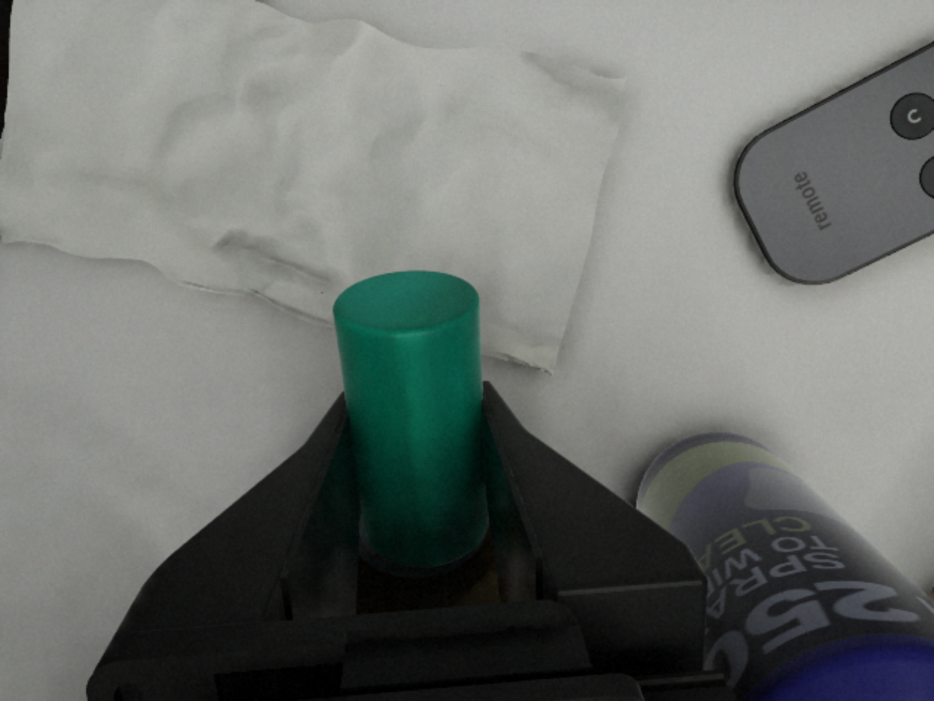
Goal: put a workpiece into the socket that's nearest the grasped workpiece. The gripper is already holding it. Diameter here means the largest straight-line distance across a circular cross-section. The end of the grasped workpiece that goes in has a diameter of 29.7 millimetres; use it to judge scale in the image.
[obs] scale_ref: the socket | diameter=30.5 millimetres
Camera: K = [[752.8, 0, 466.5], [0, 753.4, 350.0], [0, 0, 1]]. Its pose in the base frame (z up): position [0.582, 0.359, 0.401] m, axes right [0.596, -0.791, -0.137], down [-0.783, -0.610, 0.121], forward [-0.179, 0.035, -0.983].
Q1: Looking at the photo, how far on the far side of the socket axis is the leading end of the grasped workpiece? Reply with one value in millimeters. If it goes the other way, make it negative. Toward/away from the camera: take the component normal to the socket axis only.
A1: -7.9

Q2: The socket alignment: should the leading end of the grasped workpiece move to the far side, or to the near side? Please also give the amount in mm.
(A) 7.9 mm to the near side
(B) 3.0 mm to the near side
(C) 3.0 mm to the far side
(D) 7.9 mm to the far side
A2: D
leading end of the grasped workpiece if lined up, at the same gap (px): (417, 500)
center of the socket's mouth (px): (419, 520)
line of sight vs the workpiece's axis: 48°
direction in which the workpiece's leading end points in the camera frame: [0.05, 0.87, 0.49]

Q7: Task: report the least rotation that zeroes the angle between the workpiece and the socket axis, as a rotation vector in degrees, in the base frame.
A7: [5, -5, -2]
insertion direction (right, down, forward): [0.02, 0.81, 0.59]

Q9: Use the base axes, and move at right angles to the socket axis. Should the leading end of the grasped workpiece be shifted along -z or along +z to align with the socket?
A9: -z
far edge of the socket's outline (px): (415, 477)

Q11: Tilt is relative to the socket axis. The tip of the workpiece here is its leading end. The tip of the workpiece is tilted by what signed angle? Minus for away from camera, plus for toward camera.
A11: +7°

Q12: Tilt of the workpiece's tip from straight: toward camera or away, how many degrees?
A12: Toward, 7°

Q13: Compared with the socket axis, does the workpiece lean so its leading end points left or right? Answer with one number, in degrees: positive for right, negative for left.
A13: +1
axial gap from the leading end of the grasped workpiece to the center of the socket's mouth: 7.5 mm
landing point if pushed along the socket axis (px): (428, 544)
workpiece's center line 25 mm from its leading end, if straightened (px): (420, 447)
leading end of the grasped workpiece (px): (426, 523)
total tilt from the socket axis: 7°
